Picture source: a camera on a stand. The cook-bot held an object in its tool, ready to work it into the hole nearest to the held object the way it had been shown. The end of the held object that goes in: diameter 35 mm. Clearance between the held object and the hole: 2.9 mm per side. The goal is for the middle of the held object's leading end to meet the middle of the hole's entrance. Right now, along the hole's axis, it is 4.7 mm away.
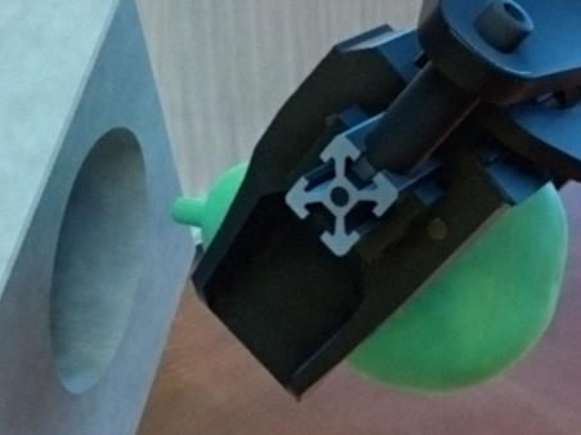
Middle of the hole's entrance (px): [102, 260]
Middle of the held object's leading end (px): [174, 209]
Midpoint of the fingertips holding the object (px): [330, 288]
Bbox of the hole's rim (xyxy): [49, 127, 147, 392]
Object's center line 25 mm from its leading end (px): [321, 236]
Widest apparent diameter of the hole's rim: 269 px
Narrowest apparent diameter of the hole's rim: 87 px
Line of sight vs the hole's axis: 71°
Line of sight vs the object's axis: 67°
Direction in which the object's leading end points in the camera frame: [-0.89, -0.20, 0.41]
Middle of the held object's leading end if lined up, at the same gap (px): [132, 265]
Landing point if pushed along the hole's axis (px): [147, 204]
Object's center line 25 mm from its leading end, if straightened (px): [326, 233]

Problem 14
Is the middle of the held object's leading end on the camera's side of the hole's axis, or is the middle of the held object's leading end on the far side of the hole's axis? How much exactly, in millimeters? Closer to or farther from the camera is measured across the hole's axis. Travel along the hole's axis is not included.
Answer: 17.5 mm to the far side

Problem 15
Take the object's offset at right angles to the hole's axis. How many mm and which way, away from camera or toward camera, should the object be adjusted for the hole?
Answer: 17.5 mm toward the camera.

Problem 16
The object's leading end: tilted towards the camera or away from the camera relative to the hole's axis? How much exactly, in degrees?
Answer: 7° away

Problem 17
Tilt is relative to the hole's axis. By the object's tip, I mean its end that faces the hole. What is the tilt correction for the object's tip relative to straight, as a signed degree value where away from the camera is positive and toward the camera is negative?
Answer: -7°
